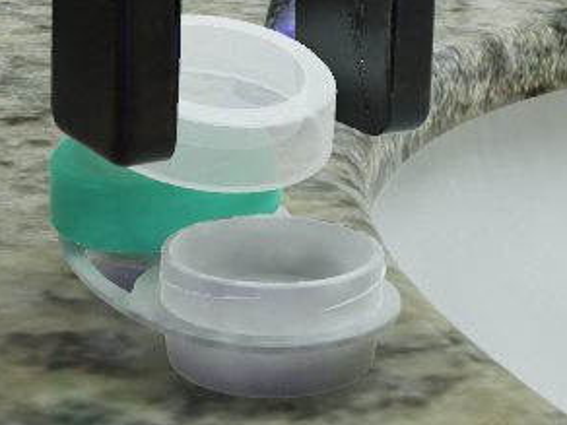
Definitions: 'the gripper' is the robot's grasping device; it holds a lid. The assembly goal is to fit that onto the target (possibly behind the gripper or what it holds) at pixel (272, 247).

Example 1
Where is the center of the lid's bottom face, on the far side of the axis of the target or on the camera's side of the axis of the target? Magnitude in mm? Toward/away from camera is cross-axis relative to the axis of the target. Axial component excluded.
Far side, 11.8 mm
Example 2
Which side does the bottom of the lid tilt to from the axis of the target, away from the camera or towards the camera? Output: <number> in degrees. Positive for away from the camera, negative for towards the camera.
13.5
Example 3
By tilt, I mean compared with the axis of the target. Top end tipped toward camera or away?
toward
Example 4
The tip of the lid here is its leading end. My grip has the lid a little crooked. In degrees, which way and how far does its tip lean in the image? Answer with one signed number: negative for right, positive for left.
7.9°
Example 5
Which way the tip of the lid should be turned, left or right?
It should be turned to the right.
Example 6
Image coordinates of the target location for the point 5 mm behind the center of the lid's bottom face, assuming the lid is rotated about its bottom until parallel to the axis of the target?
[208, 89]
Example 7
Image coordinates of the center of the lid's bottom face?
[207, 127]
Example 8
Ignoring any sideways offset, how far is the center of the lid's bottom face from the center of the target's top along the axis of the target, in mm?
11.7 mm
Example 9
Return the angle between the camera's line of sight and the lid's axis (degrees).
61.6 degrees
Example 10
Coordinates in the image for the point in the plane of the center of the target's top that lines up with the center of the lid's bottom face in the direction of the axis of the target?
[206, 217]
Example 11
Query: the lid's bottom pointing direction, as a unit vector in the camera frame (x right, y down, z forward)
[-0.16, 0.91, 0.38]
